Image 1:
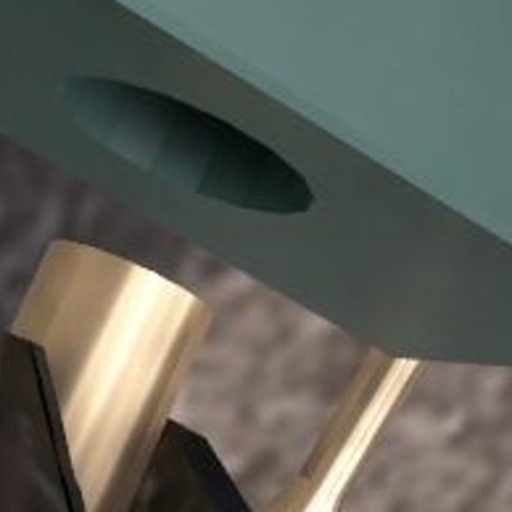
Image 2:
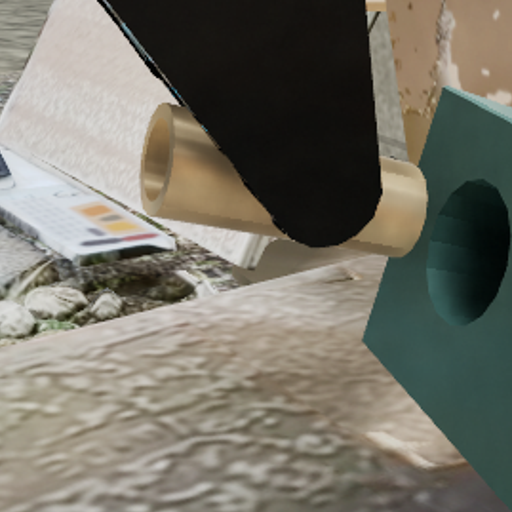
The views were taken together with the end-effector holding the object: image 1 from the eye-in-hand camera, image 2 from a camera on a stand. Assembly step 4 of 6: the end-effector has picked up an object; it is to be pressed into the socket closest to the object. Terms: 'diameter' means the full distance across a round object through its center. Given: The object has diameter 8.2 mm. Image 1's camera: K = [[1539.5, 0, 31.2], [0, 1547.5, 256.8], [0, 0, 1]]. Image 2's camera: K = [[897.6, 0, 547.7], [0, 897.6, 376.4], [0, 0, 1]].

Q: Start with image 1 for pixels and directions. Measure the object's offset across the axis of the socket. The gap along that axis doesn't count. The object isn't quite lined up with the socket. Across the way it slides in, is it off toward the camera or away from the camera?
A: toward
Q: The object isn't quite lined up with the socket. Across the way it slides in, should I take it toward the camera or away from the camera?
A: away
